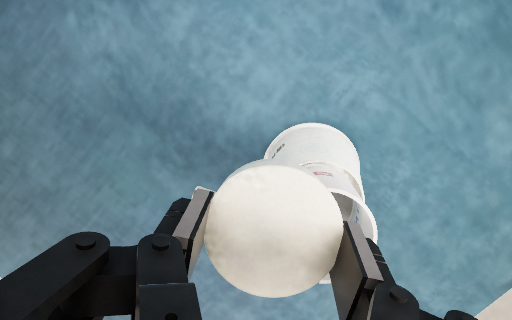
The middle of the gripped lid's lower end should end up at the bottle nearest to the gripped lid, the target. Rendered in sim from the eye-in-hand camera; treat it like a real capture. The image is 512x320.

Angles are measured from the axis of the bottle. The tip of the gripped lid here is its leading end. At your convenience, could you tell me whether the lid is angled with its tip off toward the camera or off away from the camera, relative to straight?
Away
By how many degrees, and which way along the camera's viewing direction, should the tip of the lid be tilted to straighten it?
2.6° toward the camera
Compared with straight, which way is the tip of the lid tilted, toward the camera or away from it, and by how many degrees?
Away from the camera, 2.6°
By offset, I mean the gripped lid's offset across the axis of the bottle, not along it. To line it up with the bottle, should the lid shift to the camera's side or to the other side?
the other side
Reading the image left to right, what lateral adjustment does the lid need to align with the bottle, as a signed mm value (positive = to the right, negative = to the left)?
+21.8 mm
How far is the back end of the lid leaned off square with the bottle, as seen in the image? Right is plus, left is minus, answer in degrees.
1.9°
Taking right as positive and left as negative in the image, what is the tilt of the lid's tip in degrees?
-1.9°
